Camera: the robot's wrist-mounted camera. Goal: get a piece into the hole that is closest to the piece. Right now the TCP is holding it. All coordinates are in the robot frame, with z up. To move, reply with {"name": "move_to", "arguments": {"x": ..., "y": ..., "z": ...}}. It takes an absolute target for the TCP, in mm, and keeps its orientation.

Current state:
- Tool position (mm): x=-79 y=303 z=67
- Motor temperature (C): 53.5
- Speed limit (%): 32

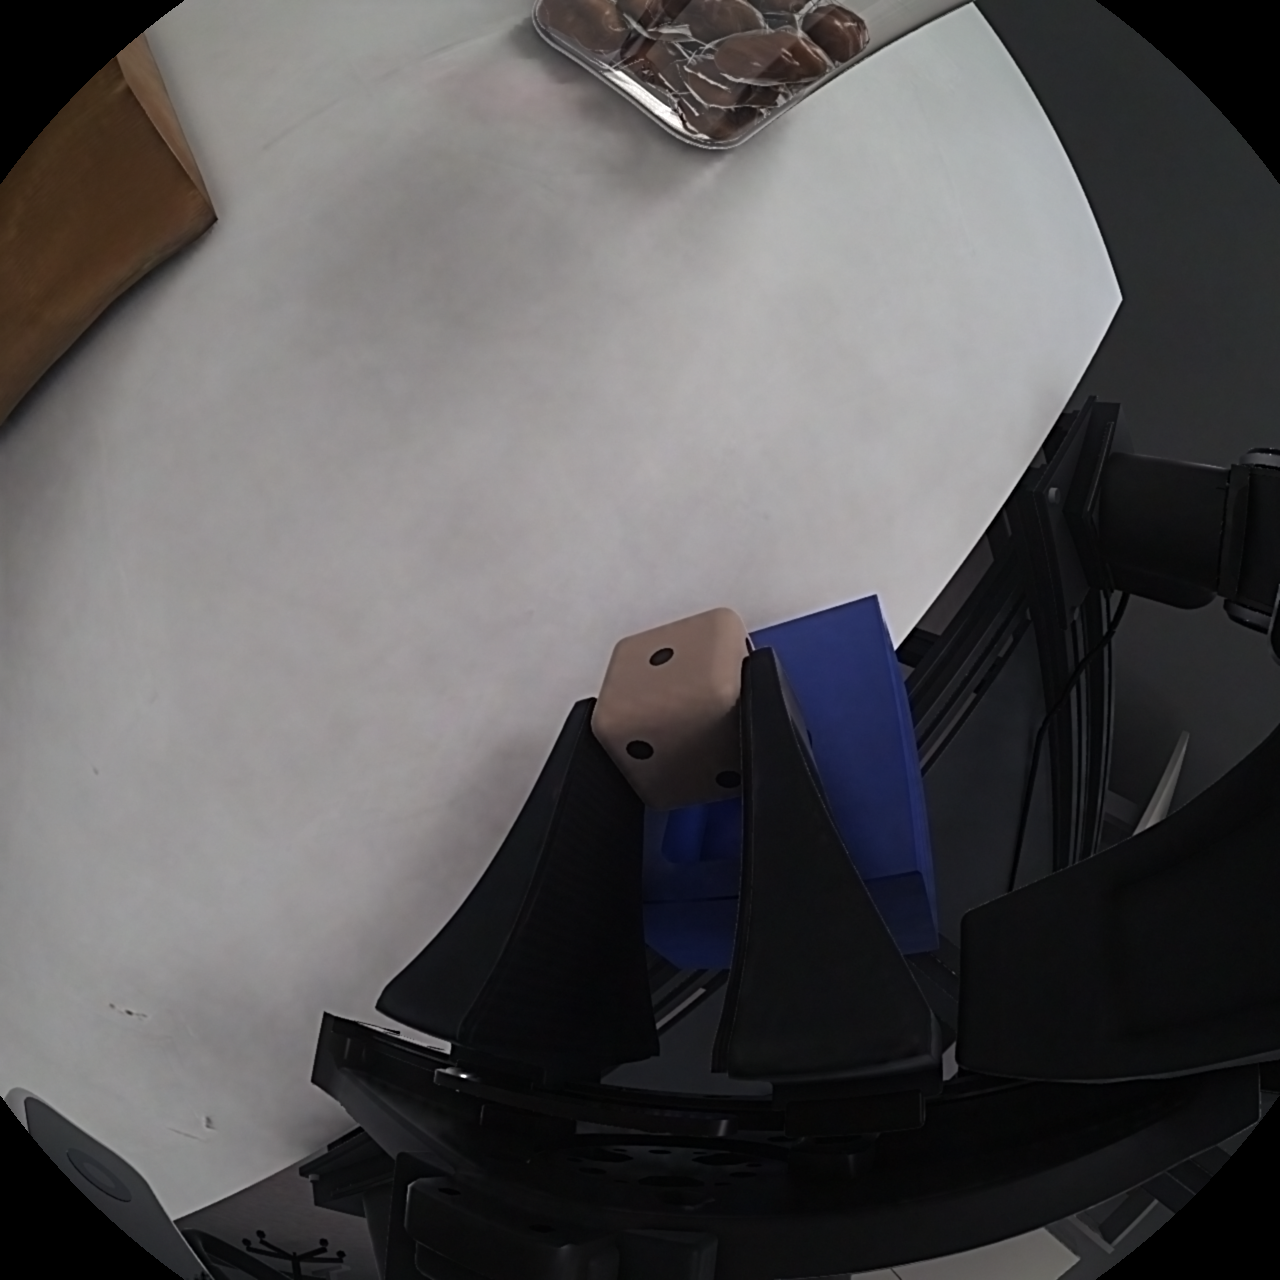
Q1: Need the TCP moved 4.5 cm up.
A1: {"name": "move_to", "arguments": {"x": -79, "y": 303, "z": 112}}
